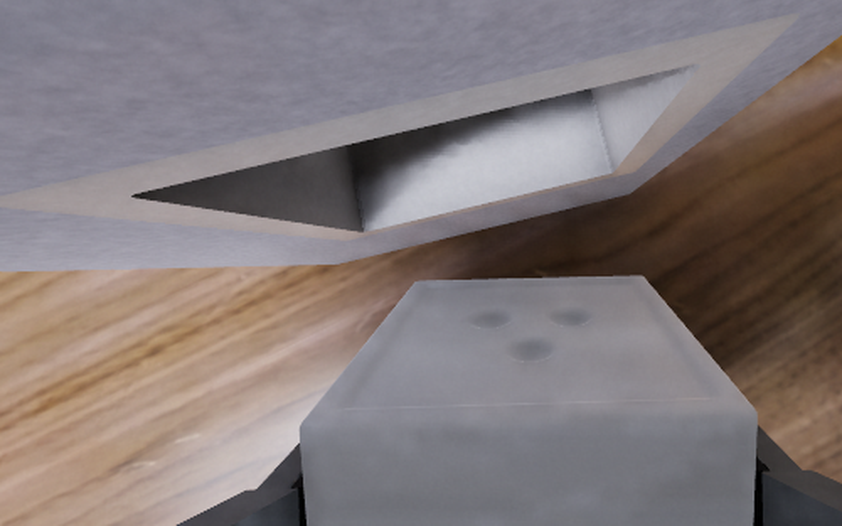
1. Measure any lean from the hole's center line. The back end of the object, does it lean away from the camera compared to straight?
Yes
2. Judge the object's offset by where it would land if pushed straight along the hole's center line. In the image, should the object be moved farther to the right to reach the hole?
No
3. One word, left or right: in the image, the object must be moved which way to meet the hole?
left
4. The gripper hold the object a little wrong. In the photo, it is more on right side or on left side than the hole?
Right side
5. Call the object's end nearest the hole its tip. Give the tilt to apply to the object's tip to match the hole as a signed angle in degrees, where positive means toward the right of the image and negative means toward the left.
-11°
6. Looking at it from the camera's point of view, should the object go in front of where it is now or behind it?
front
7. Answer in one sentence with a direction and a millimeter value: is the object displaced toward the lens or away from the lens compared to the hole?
It is displaced 8.4 mm away from the lens.
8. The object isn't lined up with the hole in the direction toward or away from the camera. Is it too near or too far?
Too far
